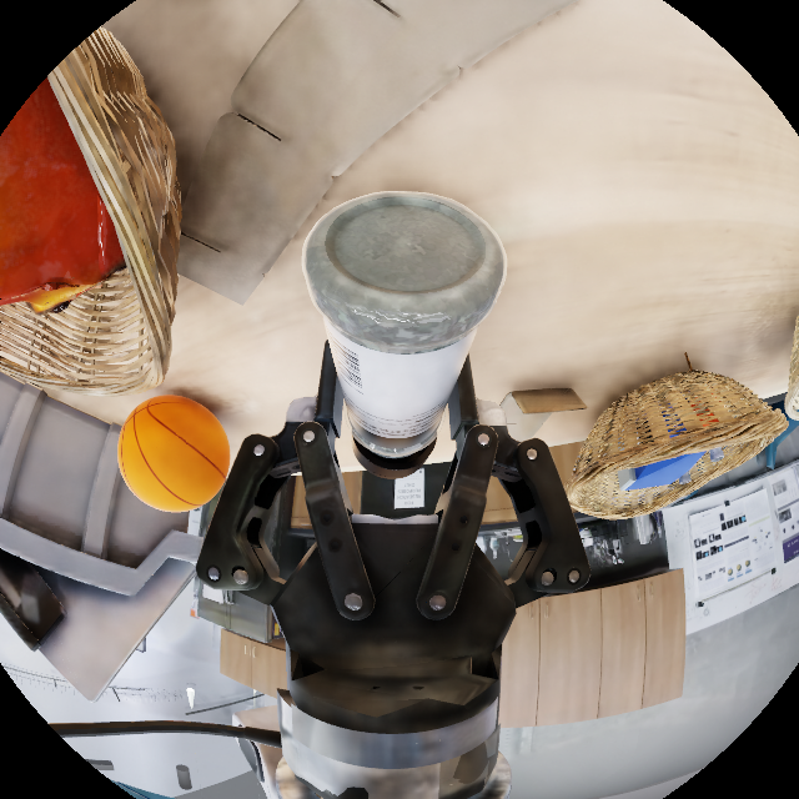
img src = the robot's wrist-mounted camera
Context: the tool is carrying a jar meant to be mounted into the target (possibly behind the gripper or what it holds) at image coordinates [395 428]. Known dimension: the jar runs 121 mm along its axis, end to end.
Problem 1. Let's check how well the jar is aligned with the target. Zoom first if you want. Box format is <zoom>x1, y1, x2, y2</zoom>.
<zoom>310, 160, 700, 550</zoom>
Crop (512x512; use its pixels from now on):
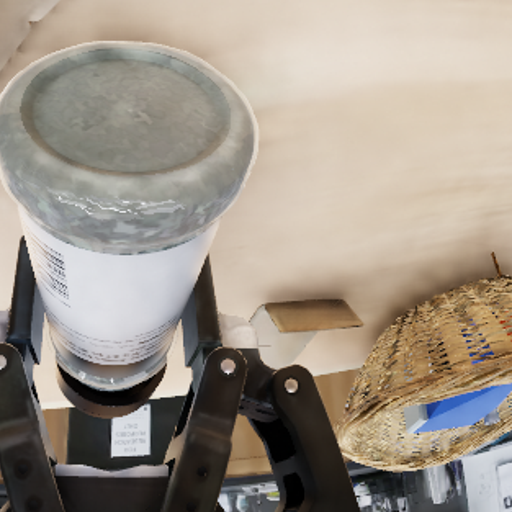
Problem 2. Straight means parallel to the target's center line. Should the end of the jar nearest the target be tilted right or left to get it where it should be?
left
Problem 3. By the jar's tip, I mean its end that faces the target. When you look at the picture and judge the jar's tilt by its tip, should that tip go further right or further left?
The tip should go further left.
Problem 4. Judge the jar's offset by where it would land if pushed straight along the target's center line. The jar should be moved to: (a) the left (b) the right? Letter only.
b
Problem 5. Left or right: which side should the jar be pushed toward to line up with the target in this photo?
right
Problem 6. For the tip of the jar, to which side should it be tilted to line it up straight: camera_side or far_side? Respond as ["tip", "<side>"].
["tip", "camera_side"]
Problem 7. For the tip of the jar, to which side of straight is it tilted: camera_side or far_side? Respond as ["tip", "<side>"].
["tip", "far_side"]
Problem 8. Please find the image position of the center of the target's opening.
(112, 352)
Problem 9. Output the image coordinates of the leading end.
(110, 343)
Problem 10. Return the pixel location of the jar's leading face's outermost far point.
(123, 300)
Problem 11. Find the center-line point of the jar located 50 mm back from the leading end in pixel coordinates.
(114, 287)
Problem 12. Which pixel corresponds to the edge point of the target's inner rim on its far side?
(124, 312)
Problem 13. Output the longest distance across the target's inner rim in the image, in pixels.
97 px
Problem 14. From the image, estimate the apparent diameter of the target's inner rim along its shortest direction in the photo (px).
85 px
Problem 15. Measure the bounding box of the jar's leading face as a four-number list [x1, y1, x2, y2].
[61, 298, 159, 391]
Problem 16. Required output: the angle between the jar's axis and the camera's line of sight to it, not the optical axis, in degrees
20.4°
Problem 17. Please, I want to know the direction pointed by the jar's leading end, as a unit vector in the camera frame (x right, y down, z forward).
[-0.04, 0.41, 0.91]
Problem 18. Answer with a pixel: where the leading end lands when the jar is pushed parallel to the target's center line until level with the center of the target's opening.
(107, 352)
